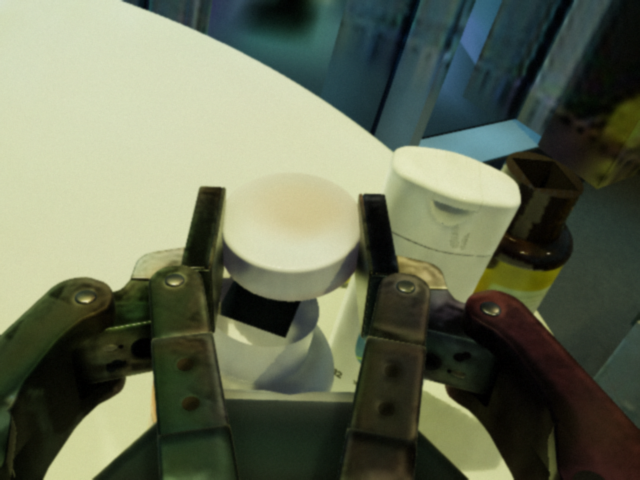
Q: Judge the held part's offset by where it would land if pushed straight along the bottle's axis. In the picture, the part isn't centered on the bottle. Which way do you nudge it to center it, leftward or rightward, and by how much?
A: Leftward, 4 mm
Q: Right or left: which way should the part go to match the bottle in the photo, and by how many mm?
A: Left, 4 mm
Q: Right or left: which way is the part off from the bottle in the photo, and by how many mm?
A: Right, 4 mm
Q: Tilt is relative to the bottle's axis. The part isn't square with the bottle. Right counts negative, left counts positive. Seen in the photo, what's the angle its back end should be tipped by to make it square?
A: -10°
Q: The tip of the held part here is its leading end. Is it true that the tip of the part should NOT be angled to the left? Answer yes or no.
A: no
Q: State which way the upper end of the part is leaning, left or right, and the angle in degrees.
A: Left, 10 degrees
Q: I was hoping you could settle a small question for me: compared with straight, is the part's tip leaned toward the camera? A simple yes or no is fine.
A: No
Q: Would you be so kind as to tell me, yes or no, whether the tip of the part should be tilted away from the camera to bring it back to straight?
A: No
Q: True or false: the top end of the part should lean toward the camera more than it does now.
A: False
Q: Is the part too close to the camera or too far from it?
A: Too far
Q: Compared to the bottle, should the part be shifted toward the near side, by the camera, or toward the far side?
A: Toward the near side, 7 mm.
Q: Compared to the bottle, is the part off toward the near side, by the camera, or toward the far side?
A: Toward the far side, 7 mm.
